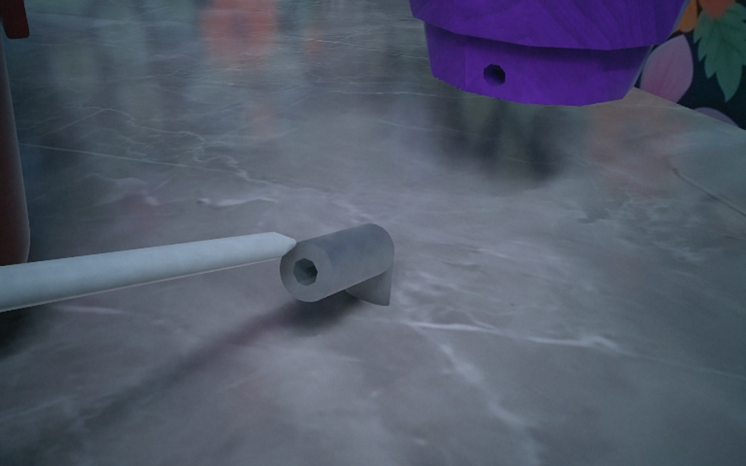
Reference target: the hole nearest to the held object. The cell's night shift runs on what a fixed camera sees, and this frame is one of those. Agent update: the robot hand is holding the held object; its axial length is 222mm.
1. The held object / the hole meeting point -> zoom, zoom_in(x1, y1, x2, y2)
zoom_in(200, 160, 360, 320)
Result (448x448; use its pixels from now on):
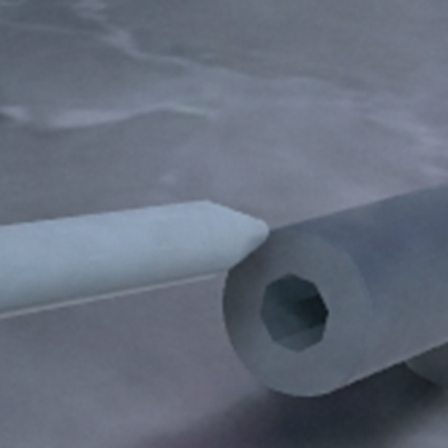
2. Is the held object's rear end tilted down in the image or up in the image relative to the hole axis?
Up
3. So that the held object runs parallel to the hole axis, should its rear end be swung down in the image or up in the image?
Down
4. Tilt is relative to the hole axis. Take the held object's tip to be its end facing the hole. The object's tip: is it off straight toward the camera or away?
Away, by 2°.
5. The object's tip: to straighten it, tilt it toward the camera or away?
Toward, by 2°.
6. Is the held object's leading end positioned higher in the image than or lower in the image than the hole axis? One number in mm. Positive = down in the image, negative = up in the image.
-8
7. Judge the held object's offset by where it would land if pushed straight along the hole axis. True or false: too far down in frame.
False
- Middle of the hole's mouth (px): (293, 312)
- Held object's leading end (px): (260, 230)
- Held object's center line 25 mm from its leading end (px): (85, 258)
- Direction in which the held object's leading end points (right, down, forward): [0.43, -0.07, 0.90]
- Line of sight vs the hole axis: 34°
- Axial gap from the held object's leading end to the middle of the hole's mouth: 2 mm
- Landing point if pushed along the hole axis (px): (273, 227)
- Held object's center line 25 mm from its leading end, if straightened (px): (82, 279)
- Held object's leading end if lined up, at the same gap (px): (281, 317)
